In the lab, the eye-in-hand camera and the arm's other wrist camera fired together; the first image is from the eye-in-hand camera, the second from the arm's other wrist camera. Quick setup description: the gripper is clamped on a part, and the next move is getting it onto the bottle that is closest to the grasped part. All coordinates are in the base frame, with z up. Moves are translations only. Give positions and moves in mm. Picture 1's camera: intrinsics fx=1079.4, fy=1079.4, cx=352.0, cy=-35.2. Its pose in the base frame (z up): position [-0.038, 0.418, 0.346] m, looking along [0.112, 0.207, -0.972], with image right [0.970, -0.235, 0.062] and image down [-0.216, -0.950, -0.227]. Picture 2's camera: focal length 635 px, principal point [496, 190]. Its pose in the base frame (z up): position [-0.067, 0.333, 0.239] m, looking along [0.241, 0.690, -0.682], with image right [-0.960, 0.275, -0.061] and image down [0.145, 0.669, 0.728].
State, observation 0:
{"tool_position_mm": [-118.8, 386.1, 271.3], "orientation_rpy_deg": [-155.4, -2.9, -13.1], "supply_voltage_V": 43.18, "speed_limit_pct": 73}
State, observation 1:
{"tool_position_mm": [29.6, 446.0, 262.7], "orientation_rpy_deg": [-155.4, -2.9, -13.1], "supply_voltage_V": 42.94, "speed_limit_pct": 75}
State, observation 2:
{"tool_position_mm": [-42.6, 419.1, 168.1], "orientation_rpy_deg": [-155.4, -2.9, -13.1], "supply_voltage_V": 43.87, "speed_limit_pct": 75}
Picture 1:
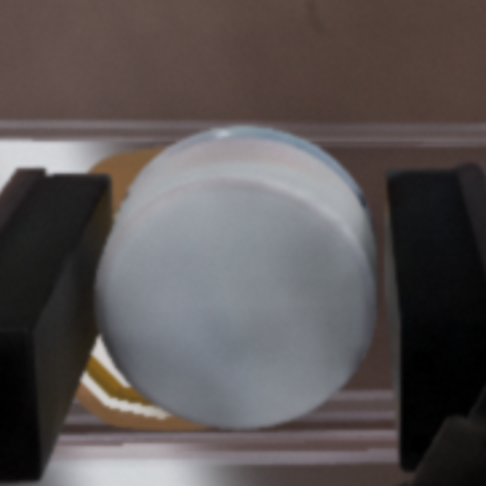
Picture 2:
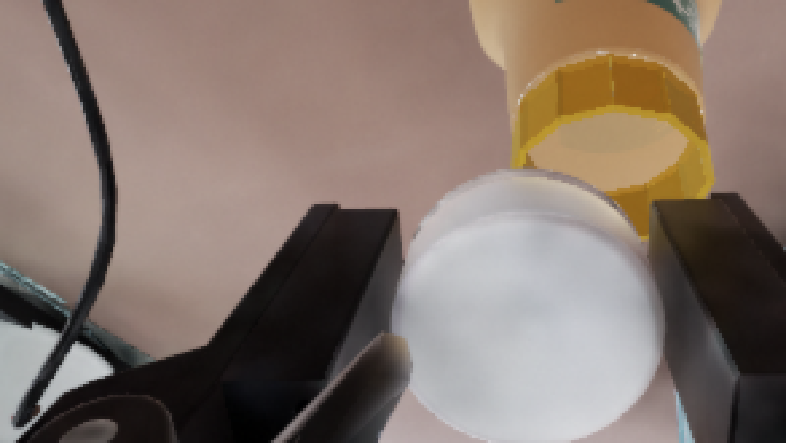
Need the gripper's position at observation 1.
[29.6, 446.0, 262.7]
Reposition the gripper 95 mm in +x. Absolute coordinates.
[52.4, 419.1, 168.1]
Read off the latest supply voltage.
43.87 V
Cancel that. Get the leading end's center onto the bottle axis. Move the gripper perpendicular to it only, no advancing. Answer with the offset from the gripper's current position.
[-15.4, -5.8, 0.0]
